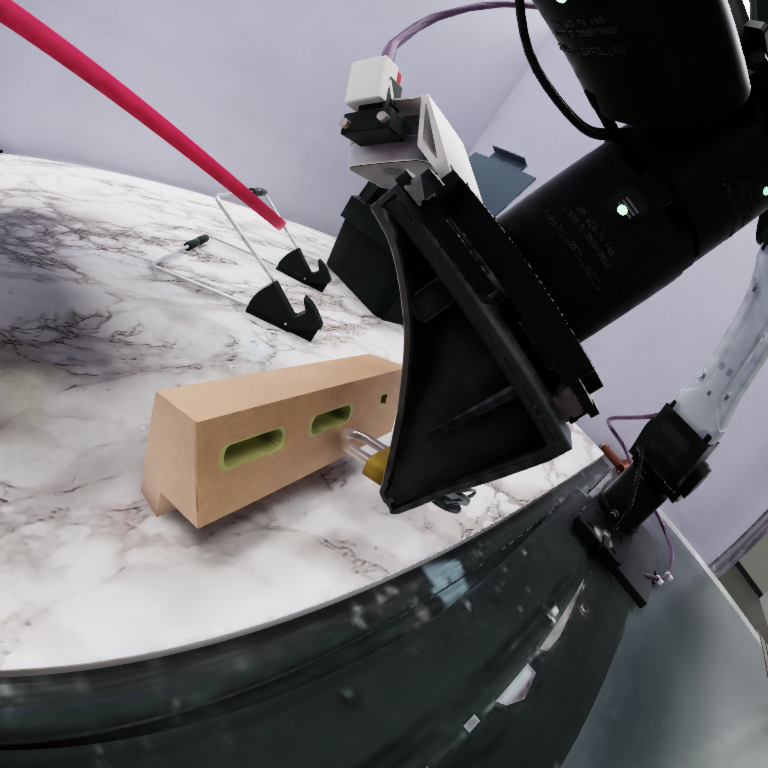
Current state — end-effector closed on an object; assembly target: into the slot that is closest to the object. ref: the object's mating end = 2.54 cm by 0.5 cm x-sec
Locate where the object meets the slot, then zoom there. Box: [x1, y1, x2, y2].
[270, 320, 560, 610]
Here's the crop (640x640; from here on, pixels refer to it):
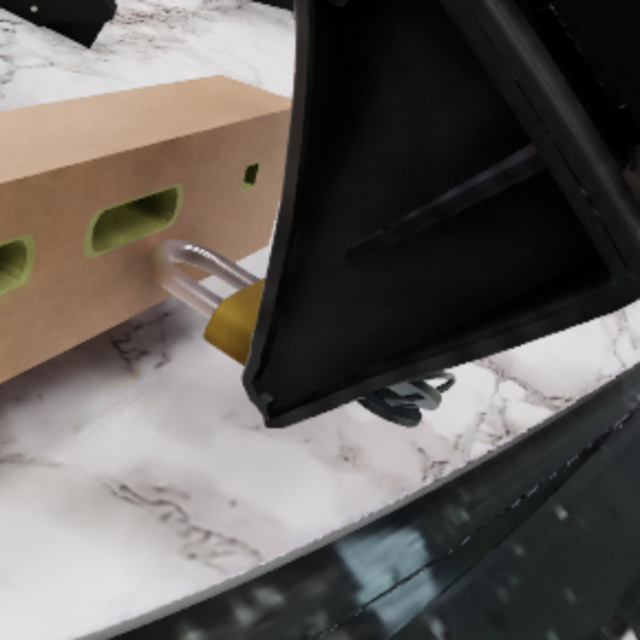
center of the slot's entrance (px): (137, 218)
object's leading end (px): (155, 245)
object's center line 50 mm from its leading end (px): (343, 365)
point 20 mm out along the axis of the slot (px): (213, 254)
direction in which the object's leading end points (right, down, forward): [-0.82, -0.47, 0.33]
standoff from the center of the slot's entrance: 0.2 mm
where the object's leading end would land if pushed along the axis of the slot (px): (154, 245)
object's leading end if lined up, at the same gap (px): (138, 219)
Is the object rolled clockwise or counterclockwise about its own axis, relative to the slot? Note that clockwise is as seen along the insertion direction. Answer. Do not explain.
clockwise
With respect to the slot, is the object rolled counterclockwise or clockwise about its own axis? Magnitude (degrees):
clockwise, 8°
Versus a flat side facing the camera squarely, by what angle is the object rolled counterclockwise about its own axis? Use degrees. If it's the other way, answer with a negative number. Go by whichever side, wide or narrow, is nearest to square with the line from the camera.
+24
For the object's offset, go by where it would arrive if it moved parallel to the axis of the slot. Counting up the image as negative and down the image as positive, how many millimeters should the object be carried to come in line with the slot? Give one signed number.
-3.6 mm
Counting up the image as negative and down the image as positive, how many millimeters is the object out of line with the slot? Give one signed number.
+3.6 mm
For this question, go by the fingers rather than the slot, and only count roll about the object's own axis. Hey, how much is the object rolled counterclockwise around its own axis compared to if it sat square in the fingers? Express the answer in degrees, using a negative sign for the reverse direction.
-9
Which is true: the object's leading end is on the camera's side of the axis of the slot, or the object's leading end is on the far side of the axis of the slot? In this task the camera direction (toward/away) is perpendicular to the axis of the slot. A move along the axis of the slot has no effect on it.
far side
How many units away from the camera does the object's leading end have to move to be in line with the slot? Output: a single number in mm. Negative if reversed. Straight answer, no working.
-12.2
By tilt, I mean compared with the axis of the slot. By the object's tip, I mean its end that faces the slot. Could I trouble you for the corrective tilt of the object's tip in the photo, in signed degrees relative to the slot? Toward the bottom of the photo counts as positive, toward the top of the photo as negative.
+7°
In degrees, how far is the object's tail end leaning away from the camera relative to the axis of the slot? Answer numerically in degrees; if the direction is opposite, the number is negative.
+8
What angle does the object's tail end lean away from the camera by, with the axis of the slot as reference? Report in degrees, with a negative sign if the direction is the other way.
+8
